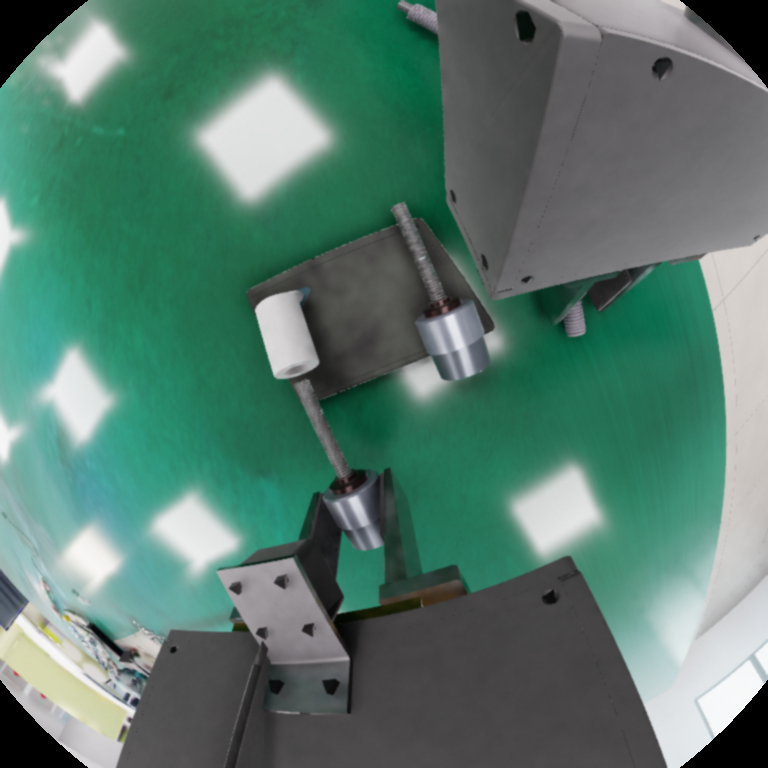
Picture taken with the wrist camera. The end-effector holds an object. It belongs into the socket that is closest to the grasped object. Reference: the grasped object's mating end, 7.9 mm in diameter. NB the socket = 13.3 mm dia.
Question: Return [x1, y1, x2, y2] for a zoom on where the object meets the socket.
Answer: [270, 330, 370, 430]
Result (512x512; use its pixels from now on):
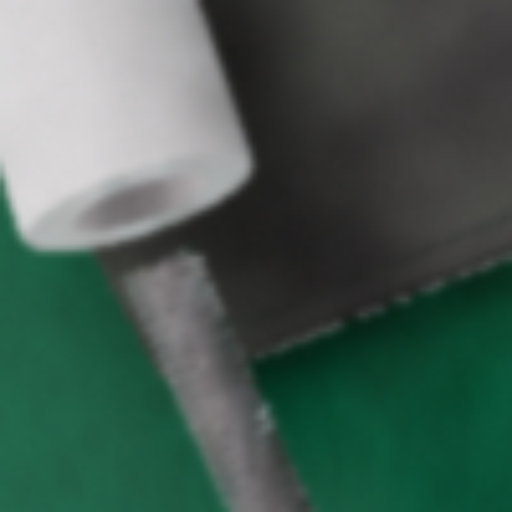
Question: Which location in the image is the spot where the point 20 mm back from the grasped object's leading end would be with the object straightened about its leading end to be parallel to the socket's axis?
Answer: (226, 459)
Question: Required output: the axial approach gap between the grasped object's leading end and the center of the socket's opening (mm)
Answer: 6.1 mm
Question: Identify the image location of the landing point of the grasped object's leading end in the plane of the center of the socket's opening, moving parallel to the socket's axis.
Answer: (138, 203)
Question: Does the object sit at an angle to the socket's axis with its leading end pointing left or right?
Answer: Left
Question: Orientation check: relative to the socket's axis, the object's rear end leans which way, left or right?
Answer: Right
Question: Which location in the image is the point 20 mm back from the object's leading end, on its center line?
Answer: (244, 451)
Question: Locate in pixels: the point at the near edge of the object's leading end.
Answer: (159, 262)
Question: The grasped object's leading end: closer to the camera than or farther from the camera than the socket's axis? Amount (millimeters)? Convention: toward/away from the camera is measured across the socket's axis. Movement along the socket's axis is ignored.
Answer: 0.0 mm
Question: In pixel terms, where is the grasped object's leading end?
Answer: (158, 262)
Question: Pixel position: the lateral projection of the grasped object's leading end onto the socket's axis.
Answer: (158, 262)
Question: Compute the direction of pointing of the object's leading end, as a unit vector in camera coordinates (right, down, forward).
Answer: [-0.39, -0.91, -0.12]
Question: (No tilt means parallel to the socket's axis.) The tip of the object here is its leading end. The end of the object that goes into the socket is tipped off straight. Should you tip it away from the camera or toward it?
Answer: away
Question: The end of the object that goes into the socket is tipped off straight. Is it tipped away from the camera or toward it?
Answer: toward
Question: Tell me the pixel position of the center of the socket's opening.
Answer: (139, 203)
